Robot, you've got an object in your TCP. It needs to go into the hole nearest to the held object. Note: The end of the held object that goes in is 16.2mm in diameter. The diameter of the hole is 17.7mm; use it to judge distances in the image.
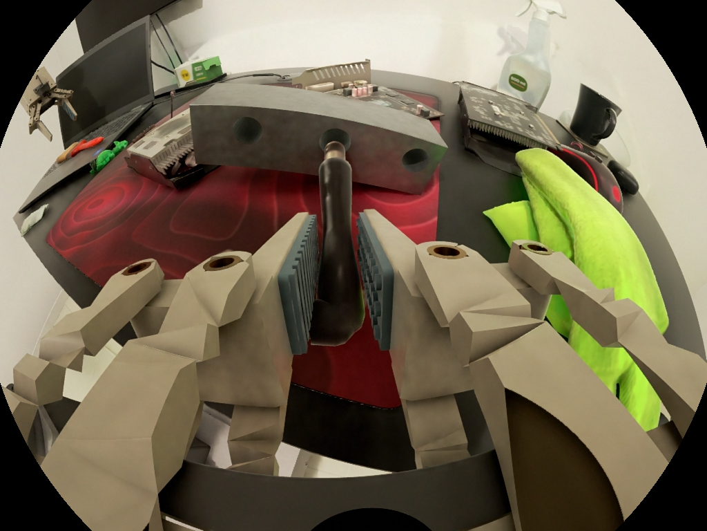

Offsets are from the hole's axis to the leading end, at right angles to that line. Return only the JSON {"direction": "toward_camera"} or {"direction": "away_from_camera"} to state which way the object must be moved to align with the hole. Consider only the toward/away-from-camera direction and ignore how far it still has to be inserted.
{"direction": "toward_camera"}
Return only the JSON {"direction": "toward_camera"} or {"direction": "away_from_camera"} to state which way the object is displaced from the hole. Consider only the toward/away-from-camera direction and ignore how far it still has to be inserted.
{"direction": "away_from_camera"}
